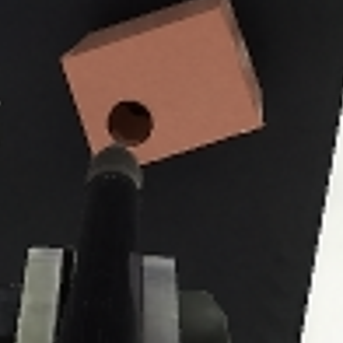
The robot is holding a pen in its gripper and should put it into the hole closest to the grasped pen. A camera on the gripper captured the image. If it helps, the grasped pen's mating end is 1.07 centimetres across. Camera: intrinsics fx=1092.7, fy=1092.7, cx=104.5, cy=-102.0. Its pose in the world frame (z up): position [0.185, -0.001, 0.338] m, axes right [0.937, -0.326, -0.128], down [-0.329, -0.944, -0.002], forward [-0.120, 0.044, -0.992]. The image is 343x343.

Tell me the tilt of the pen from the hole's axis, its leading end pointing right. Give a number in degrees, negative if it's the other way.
-5.2
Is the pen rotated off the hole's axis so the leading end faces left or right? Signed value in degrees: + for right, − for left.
-5.2
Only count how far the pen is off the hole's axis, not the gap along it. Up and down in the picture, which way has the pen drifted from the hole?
Up
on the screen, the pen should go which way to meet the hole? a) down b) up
a
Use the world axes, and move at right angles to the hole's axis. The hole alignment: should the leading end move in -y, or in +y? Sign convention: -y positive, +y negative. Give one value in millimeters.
3.1
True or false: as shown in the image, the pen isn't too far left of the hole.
True
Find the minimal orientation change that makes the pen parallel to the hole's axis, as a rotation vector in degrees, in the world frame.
[-3, -5, 0]
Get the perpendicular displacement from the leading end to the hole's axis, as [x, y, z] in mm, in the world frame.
[-3.5, -3.1, 0.0]
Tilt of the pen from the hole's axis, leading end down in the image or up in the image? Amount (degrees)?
up, 1.1°
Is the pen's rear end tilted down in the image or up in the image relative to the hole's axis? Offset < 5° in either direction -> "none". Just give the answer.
none
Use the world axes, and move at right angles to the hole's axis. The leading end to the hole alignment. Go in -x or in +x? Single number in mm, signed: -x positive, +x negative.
3.5
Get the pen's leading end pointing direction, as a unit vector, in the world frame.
[-0.08, 0.05, -1.00]
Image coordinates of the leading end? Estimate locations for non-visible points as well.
(117, 149)
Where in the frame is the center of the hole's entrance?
(129, 123)
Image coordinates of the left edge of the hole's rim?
(106, 123)
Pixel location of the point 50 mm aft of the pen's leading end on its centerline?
(109, 221)
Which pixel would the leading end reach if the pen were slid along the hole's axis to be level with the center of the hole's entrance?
(138, 108)
